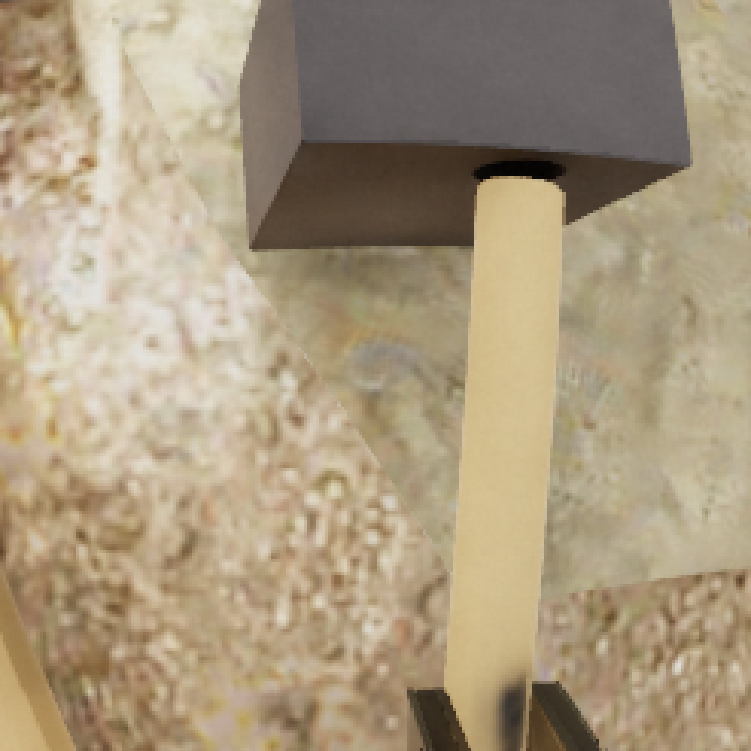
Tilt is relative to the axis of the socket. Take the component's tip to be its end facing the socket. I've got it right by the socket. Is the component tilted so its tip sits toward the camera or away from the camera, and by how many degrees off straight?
Tip toward the camera, 5°

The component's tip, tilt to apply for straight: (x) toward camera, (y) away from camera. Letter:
y

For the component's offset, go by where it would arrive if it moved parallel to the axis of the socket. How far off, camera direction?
4 mm too close to the camera.

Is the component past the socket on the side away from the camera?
No

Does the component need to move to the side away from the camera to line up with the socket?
Yes

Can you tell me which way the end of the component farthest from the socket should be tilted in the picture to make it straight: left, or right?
Right

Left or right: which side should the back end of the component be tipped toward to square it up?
Right
